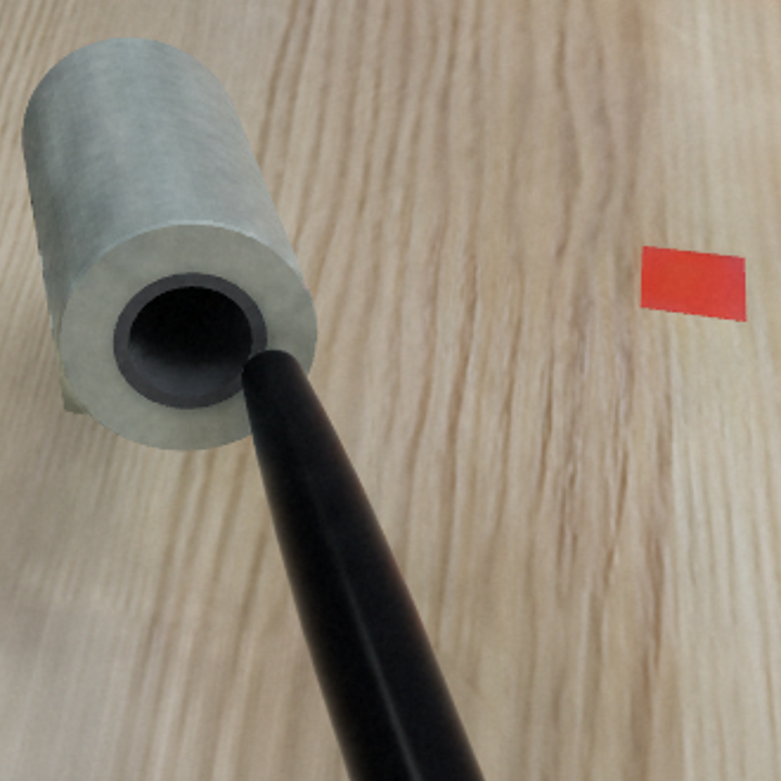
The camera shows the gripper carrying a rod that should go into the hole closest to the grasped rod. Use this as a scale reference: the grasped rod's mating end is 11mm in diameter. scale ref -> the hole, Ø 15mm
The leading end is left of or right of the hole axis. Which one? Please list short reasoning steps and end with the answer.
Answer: Leading end at [268, 367], hole at [191, 342]
Gap along the axis ≈ 7.5 mm
Pushed straight in, it lands at [258, 336]
Its miss has a component of 65.7 px right
Scale that way ≈ 8.21 px/mm
Offset = 65.7 / 8.21 = 8.0 mm
So: right
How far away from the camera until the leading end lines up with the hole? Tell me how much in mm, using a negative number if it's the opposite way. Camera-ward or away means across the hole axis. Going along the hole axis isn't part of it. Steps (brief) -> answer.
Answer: Leading end at [268, 367], hole at [191, 342]
Gap along the axis ≈ 7.5 mm
Pushed straight in, it lands at [258, 336]
Its miss has a component of 13.2 px away from the camera
Scale that way ≈ 7.27 px/mm
Offset = 13.2 / 7.27 = 1.8 mm
So: -1.8
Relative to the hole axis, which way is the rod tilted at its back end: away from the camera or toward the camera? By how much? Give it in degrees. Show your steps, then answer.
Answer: Leading end at [268, 367]
50 mm back along its center line: [359, 623]
If it were straight, that would be at [355, 615]
The difference has a component of 8.3 px away from the camera
At about 7.76 px/mm, that's 8.3 / 7.76 = 1.1 mm
Its back end leans asin(1.1 / 50) = 1° that way, so its leading end points toward the camera
So: away, 1°
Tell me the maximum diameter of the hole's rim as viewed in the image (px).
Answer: 124 px
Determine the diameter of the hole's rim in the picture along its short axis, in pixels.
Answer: 109 px
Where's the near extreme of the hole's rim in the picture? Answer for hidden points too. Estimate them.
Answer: [173, 289]
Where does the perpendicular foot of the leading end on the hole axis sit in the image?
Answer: [199, 373]
